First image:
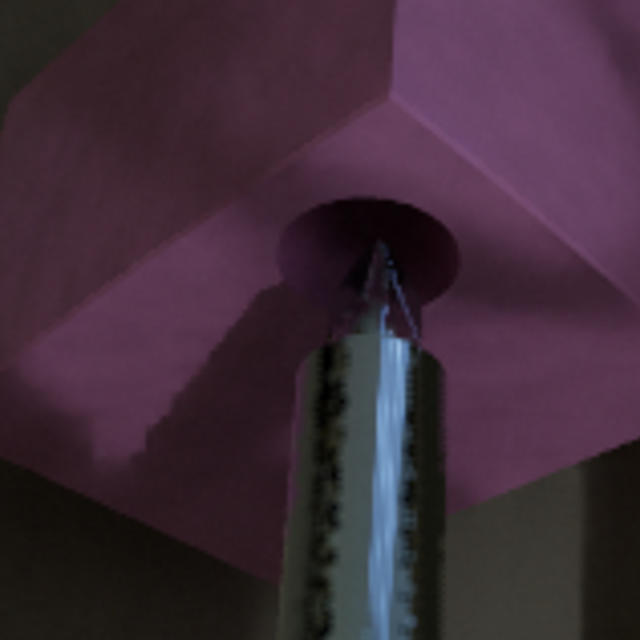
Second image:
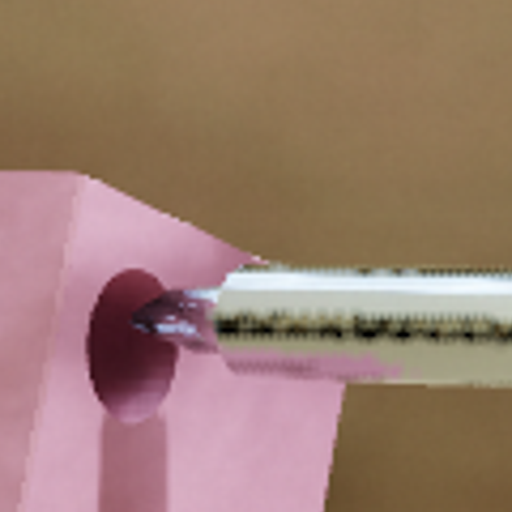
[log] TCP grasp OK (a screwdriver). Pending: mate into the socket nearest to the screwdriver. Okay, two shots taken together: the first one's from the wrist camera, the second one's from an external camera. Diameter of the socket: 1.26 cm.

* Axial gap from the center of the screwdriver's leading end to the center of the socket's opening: 0.3 mm
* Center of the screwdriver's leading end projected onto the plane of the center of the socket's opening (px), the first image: (379, 240)
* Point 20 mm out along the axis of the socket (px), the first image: (354, 511)
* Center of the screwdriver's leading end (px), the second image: (133, 319)
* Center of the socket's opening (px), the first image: (367, 259)
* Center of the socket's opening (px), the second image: (132, 345)

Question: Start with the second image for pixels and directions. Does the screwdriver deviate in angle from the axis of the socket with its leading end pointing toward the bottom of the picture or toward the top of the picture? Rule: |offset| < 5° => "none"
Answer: none
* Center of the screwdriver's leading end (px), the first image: (379, 244)
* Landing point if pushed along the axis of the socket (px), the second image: (130, 319)
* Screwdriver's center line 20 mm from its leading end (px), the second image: (335, 323)

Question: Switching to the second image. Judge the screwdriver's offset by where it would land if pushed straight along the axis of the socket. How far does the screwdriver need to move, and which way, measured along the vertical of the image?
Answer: 2.1 mm toward the bottom
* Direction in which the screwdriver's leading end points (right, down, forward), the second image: [-0.85, -0.02, 0.53]

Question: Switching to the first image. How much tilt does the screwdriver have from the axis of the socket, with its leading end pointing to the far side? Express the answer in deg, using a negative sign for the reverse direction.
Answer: +0.7
